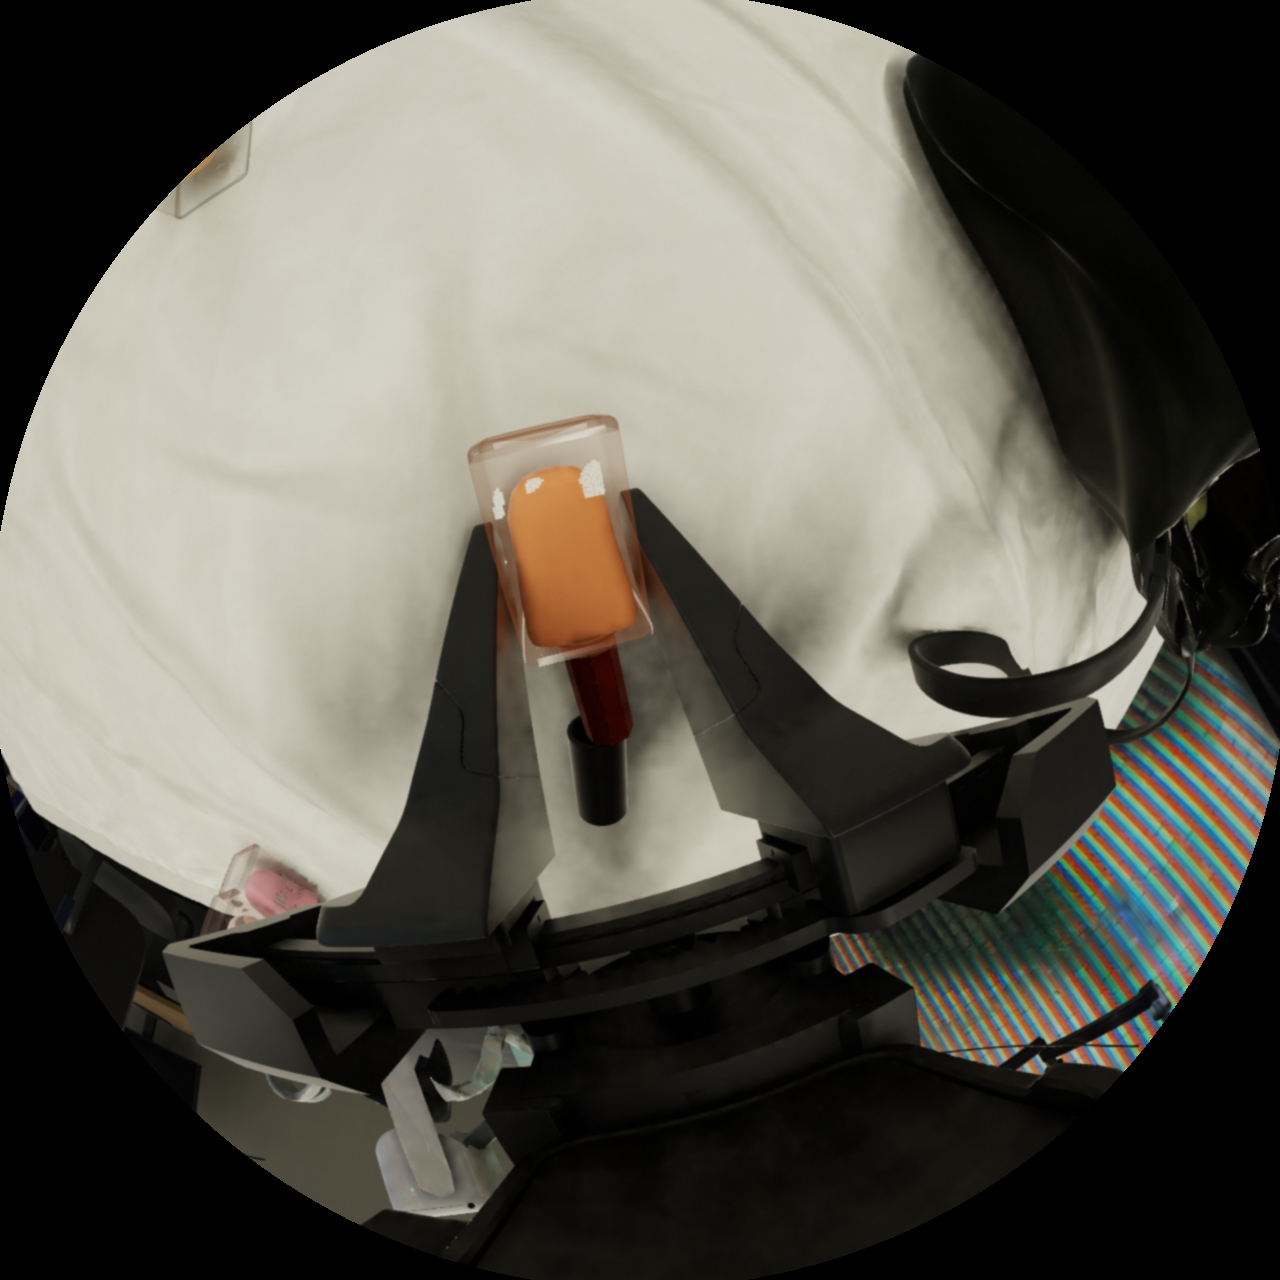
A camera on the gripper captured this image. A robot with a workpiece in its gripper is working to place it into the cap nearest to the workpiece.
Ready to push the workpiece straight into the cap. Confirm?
Not yet. Tilt the workpiece's tail end 9° right and 2° to the far side, pivoting on its leading end. Shift the workpiece 4 mm left and 7 mm to the far side. Then guide it straight in.
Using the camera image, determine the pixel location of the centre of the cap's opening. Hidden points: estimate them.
(596, 728)
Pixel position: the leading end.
(609, 729)
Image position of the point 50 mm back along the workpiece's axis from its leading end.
(566, 551)
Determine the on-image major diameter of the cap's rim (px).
50 px
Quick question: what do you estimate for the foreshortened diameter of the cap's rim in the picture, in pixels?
31 px
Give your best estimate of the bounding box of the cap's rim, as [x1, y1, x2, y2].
[571, 713, 621, 744]
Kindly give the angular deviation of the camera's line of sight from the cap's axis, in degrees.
51°
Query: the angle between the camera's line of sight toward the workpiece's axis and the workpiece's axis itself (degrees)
49°
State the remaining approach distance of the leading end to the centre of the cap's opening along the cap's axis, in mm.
5 mm
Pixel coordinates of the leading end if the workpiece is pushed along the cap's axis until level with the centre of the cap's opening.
(610, 743)
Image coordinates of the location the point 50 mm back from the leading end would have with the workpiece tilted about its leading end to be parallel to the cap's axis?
(602, 544)
